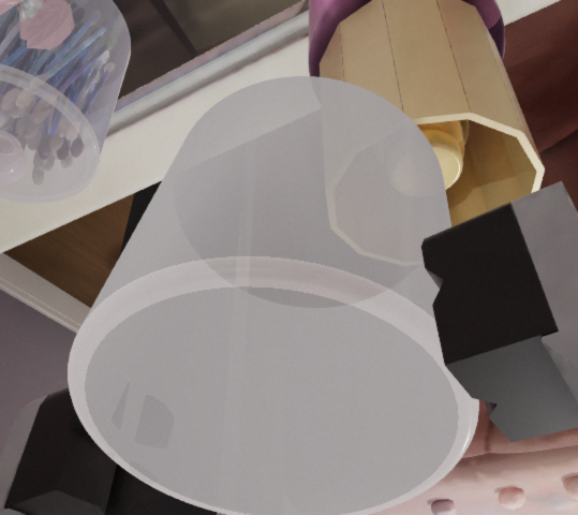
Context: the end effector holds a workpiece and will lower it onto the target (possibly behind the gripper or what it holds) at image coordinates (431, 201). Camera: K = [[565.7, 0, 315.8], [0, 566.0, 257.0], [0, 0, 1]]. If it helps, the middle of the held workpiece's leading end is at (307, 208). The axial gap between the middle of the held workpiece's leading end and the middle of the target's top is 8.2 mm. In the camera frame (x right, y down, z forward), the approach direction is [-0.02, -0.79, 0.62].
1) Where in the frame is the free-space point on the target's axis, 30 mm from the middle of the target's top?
(458, 330)
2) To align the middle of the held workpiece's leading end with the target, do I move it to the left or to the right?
right
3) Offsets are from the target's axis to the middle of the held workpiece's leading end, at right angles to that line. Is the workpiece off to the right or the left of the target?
It's off to the left.
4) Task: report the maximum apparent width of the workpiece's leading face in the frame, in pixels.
272
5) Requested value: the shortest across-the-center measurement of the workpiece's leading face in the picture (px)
229
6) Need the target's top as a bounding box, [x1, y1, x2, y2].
[325, 112, 541, 265]
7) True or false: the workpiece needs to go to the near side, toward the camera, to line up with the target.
False
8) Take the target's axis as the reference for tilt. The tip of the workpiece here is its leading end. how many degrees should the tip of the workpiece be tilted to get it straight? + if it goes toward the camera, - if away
+14.1°
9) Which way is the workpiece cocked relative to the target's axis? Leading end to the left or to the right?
right
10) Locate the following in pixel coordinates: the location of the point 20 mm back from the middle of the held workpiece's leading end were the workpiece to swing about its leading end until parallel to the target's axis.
(309, 300)
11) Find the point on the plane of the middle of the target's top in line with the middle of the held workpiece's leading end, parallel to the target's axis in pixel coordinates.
(307, 176)
